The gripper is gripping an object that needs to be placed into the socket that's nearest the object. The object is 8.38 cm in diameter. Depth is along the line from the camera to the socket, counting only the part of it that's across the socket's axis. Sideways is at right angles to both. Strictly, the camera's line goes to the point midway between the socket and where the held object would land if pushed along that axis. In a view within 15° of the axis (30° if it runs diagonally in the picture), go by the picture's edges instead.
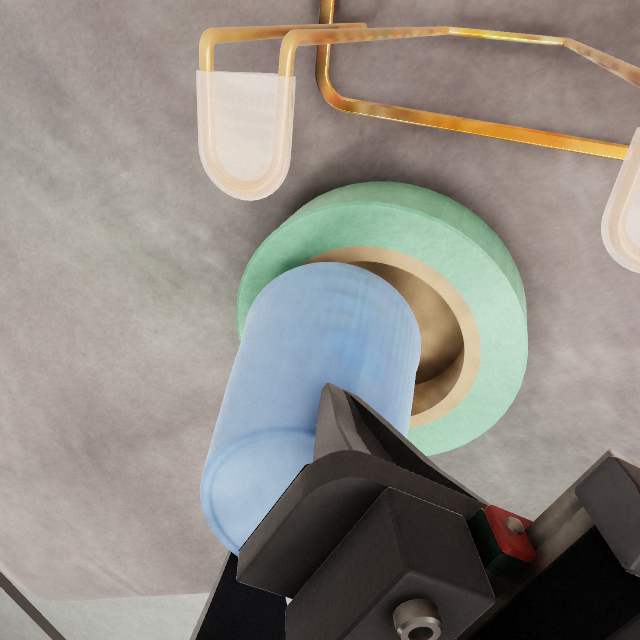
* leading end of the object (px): [330, 346]
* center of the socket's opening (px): [369, 346]
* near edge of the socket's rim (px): [408, 272]
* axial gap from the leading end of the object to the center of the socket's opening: 10 mm
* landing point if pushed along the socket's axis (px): [336, 336]

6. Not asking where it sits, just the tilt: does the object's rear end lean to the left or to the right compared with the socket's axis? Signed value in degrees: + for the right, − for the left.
+8

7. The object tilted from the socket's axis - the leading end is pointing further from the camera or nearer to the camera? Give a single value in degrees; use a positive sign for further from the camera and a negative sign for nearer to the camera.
+11

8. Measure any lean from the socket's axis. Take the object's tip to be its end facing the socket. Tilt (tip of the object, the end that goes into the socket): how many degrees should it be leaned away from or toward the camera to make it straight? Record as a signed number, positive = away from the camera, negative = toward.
-11°
